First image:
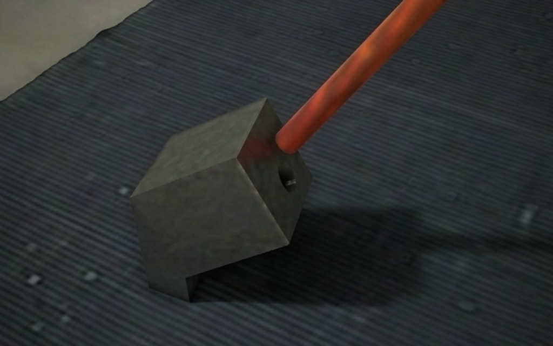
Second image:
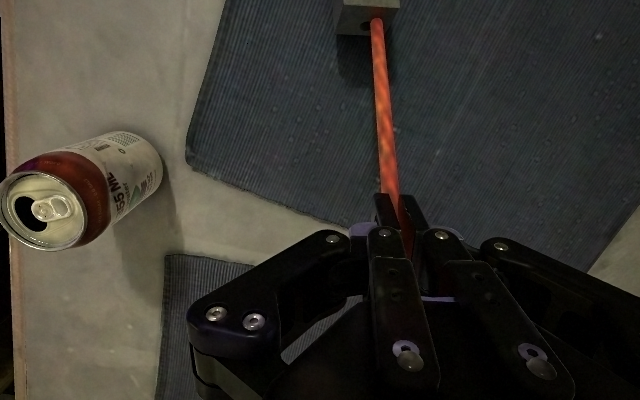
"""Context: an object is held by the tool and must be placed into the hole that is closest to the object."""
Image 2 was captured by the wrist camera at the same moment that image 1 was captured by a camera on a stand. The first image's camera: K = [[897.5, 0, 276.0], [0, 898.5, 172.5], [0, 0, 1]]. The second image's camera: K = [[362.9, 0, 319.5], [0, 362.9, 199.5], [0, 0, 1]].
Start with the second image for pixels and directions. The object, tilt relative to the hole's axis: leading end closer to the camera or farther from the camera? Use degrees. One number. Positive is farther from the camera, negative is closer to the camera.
26
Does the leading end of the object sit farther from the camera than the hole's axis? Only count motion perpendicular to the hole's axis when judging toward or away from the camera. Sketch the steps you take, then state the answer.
The second image: leading end at x=376, y=23, hole at x=366, y=26
The first image: leading end at x=285, y=143, hole at x=287, y=176
Let g be the gap along the axis, d the offset away from the second image's camera, and s the offset to the right in the second image
s ≈ 7.0 mm
In the second image it looks -1.0 mm out along the axis: 0.84 g + 0.54 d - 0.01 s = -1.0
In the first image it looks -10.4 mm across the axis (down is positive): 0.72 d - 0.7 s = -10.4
Solving: g = 3.8 mm, d = -7.6 mm
Answer: no
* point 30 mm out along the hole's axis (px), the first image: x=368, y=147
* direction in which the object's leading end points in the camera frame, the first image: [-0.53, 0.53, 0.66]
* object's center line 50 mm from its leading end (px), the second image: x=380, y=67
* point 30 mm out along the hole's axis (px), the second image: x=369, y=64
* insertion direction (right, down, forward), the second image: [-0.04, -0.99, 0.14]
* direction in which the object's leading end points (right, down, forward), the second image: [0.04, -0.83, 0.55]
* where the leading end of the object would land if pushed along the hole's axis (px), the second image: x=376, y=18
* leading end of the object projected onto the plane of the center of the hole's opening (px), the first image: x=275, y=146
